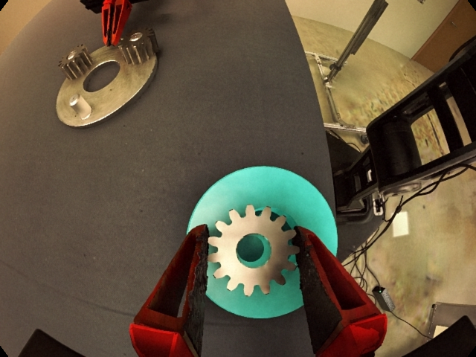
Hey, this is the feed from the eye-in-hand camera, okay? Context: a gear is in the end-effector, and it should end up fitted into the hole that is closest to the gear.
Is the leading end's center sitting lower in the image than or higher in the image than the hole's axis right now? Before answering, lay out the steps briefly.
Leading end at (250, 248), hole at (268, 243)
Gap along the axis ≈ 5.6 mm
Pushed straight in, it lands at (249, 248)
Its miss has a component of 4.6 px down in the image
Scale that way ≈ 1.65 px/mm
Offset = 4.6 / 1.65 = 2.8 mm
Answer: lower
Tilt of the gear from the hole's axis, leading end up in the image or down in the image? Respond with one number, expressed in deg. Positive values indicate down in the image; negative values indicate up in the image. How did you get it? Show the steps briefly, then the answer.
Leading end at (250, 248)
20 mm back along its center line: (253, 250)
If it were straight, that would be at (256, 251)
The difference has a component of 1.0 px up in the image
At about 2.1 px/mm, that's 1.0 / 2.1 = 0.5 mm
Its tail end leans asin(0.5 / 20) = 1° that way, so its leading end points down in the image
Answer: 1
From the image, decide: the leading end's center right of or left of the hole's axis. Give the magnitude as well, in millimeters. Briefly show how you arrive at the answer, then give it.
Leading end at (250, 248), hole at (268, 243)
Gap along the axis ≈ 5.6 mm
Pushed straight in, it lands at (249, 248)
Its miss has a component of 18.9 px left
Scale that way ≈ 1.65 px/mm
Offset = 18.9 / 1.65 = 11.5 mm
Answer: left, 11.5 mm
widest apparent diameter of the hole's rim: 72 px
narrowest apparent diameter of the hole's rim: 70 px
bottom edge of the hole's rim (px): (268, 278)
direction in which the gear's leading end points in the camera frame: [0.00, 0.31, 0.95]
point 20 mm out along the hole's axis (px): (276, 244)
